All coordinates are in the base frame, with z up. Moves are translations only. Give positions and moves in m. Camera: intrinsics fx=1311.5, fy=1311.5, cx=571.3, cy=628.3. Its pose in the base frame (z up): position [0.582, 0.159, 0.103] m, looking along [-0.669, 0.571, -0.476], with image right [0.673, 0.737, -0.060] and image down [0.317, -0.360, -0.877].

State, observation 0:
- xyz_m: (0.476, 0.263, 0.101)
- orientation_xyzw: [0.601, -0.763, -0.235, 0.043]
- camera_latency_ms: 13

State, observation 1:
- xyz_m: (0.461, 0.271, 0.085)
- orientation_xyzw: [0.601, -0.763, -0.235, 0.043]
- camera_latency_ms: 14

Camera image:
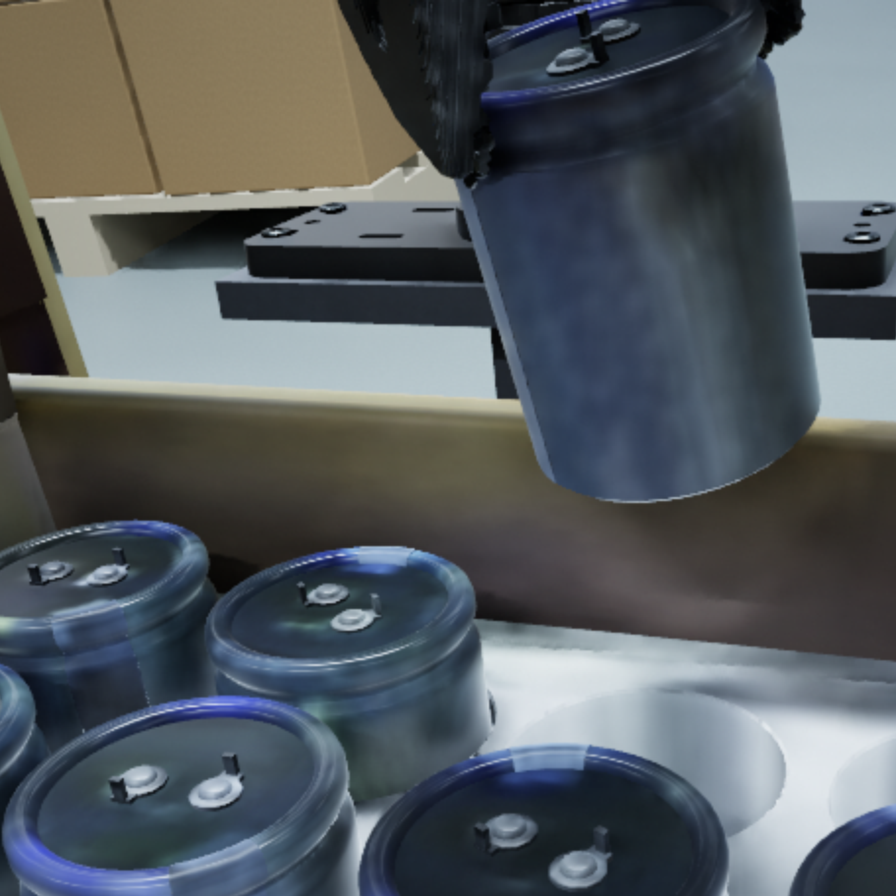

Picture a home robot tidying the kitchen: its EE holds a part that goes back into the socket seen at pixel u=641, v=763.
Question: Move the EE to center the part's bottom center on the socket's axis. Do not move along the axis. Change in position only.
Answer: (0.007, -0.016, 0.000)

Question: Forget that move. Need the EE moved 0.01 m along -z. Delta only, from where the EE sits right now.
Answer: (0.000, 0.000, -0.010)

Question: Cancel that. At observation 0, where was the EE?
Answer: (0.476, 0.263, 0.101)
